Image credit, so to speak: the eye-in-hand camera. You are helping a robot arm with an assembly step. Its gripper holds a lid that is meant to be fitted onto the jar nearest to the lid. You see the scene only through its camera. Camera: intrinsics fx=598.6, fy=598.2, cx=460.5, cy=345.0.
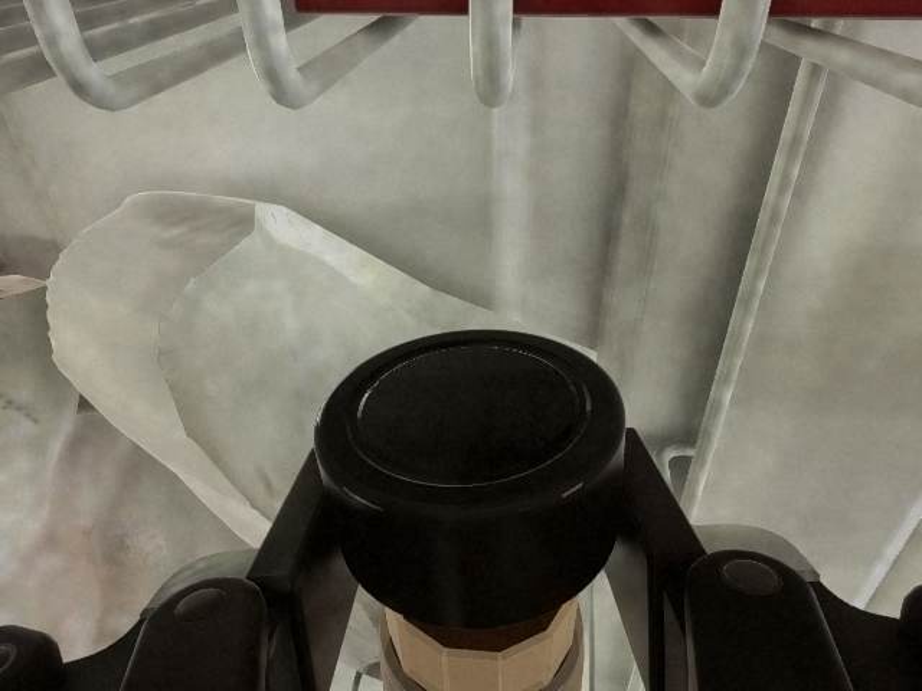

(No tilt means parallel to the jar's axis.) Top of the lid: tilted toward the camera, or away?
Away
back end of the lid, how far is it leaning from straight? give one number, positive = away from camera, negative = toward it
+3°
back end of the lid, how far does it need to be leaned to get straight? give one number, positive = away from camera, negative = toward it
-3°
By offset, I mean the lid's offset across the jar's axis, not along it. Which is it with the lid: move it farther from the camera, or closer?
Move it farther from the camera, 7.2 mm.
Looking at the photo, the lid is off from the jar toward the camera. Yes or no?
Yes
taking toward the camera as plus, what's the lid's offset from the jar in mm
+7.2 mm
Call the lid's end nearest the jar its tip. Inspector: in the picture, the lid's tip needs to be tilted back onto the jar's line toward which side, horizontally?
Left
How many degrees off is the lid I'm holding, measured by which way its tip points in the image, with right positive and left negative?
4°
